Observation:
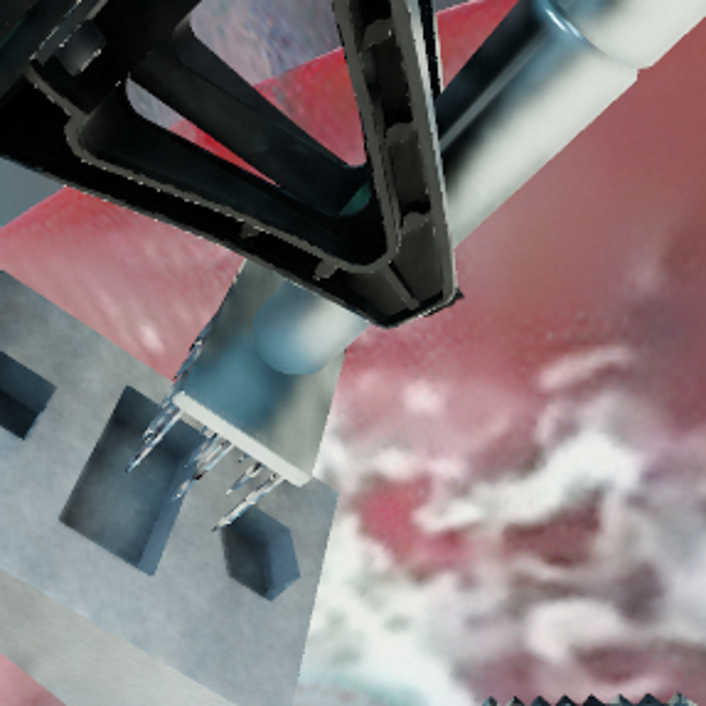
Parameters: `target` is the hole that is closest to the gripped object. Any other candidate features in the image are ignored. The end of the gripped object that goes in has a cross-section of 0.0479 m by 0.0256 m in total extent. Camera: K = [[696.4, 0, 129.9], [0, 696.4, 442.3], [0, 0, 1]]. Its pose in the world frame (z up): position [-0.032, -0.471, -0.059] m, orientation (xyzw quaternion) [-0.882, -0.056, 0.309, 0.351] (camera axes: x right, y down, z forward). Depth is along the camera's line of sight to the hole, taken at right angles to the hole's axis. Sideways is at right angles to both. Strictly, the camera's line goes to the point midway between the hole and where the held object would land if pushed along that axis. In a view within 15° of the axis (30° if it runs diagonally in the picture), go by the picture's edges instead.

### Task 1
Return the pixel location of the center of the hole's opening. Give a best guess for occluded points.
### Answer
(139, 474)

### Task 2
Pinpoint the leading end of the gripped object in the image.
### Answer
(198, 435)

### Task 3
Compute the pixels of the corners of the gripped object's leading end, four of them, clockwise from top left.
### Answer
(186, 352), (262, 403), (213, 533), (122, 474)

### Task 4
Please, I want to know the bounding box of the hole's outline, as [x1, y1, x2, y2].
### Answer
[56, 383, 207, 578]

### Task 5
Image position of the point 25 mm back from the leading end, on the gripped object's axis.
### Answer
(255, 376)

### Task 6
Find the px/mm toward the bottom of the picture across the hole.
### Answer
3.5

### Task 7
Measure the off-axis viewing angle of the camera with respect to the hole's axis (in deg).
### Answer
37°

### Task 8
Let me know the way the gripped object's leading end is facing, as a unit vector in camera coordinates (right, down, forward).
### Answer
[-0.42, 0.51, 0.75]

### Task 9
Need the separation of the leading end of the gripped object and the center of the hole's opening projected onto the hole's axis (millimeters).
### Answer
35.0 mm

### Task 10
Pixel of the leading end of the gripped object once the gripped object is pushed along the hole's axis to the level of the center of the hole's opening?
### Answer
(136, 489)

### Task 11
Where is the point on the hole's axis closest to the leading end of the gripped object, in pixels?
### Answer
(201, 419)

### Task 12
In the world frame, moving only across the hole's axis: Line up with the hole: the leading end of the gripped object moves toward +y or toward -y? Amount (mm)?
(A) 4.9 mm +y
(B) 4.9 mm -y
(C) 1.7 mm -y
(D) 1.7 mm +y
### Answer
A

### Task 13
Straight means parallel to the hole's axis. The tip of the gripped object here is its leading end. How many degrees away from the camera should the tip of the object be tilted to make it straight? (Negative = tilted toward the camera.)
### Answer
3°

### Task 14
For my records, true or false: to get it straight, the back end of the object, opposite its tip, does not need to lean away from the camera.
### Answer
True

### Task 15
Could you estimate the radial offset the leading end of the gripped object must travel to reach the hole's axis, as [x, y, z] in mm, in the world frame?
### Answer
[-0.4, 4.9, 0.7]

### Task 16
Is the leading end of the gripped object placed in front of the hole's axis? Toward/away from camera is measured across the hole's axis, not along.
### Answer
Yes

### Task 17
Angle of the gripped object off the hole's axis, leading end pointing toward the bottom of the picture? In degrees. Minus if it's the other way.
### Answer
4

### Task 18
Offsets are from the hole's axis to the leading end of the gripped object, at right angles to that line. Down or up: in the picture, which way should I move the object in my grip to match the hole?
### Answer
up

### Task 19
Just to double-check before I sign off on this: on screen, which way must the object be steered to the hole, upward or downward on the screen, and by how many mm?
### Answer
Upward, 2.6 mm

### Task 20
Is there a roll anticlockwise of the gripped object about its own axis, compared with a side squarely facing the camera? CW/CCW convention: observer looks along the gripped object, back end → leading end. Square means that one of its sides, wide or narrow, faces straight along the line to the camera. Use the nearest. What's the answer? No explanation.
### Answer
Yes

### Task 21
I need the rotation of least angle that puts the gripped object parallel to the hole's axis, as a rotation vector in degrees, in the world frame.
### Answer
[2, 3, -4]

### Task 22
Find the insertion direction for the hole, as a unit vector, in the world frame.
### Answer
[-0.86, 0.00, -0.51]
